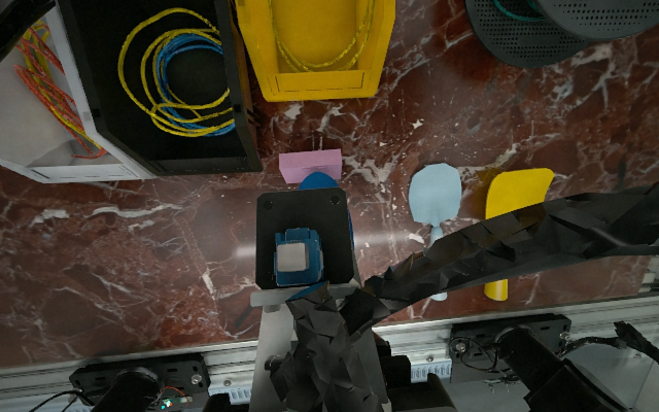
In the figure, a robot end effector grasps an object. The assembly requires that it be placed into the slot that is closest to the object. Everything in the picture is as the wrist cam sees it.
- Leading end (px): (317, 171)
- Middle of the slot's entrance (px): (316, 167)
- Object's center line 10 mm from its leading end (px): (317, 180)
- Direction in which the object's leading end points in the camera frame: [-0.08, -0.94, 0.32]
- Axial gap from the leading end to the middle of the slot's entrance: 4.8 mm
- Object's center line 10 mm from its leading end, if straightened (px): (317, 180)
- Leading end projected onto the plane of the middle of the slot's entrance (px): (316, 167)
